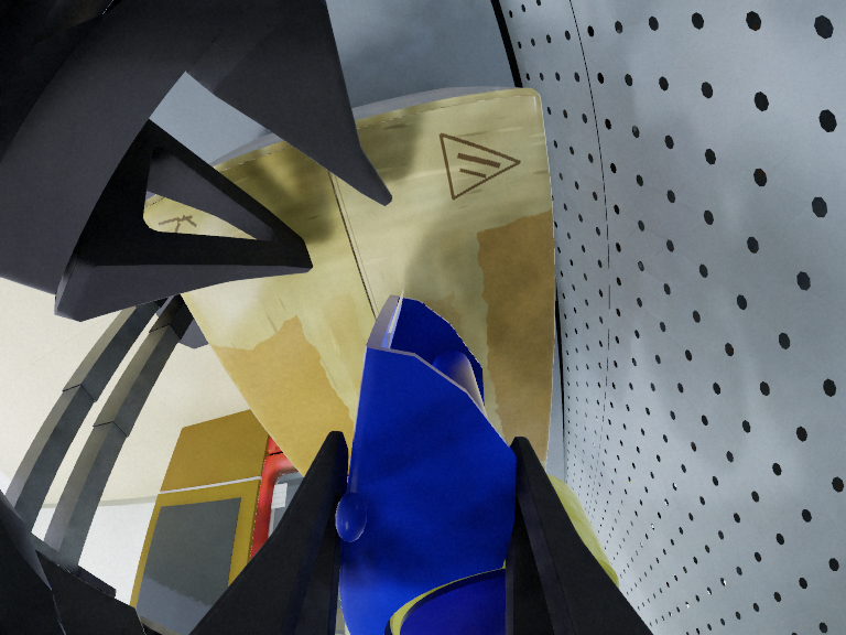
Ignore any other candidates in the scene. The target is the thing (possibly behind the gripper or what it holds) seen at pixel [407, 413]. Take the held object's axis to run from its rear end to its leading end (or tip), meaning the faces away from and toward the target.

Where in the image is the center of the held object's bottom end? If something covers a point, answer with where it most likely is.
(416, 479)
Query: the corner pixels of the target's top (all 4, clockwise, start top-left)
(137, 210), (543, 95), (543, 494), (351, 535)
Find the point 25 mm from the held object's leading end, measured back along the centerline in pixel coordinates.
(415, 520)
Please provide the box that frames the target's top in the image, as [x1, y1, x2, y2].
[137, 95, 543, 535]
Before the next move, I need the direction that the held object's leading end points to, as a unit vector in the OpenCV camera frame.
[0.00, -0.24, 0.97]
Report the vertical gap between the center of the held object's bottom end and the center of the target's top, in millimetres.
36.7
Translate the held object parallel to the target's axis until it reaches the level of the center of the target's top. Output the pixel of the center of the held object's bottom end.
(408, 415)
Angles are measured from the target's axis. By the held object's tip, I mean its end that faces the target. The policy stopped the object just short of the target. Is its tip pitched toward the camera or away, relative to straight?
Its tip is pitched away from the camera.
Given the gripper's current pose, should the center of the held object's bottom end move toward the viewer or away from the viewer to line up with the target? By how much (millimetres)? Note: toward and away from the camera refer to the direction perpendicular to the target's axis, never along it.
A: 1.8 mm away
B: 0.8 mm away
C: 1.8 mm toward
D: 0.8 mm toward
C
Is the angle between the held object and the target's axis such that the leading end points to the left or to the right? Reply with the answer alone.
Right
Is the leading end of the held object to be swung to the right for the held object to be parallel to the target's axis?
No
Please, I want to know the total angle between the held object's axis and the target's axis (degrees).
21
